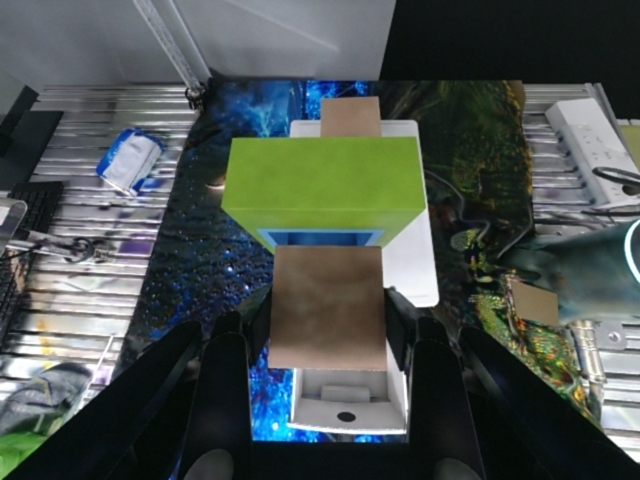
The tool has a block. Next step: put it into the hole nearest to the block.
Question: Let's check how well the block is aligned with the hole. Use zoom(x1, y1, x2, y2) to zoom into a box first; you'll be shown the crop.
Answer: zoom(190, 170, 440, 420)
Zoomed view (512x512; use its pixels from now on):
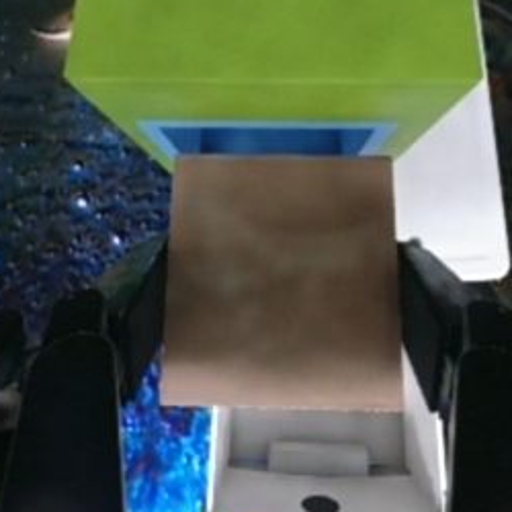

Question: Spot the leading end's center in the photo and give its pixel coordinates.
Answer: x=281, y=170

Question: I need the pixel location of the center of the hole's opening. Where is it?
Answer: x=268, y=157

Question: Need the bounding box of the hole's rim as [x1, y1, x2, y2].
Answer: [157, 127, 376, 177]

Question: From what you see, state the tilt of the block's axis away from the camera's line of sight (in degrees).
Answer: 82

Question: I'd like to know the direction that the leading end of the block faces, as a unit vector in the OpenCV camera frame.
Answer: [0.01, -0.98, 0.21]

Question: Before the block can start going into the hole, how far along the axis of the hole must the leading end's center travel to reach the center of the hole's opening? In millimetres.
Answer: 5.4 mm

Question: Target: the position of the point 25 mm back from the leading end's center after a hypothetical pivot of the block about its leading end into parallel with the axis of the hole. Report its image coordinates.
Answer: x=280, y=250

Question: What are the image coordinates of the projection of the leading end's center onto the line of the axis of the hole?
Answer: x=268, y=172

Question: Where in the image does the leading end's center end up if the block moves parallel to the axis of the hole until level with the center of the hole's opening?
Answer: x=281, y=154

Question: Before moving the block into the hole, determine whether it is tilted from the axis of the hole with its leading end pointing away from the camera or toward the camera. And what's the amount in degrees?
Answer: 5° toward

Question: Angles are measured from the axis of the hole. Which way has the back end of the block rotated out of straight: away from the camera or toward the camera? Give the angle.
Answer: Away from the camera, 5°

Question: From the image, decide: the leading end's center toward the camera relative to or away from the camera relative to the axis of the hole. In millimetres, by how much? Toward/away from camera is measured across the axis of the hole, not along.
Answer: Can't tell exactly from this view: probably between 6.0 mm toward and 6.0 mm away. I'd look again from closer, or from another side.
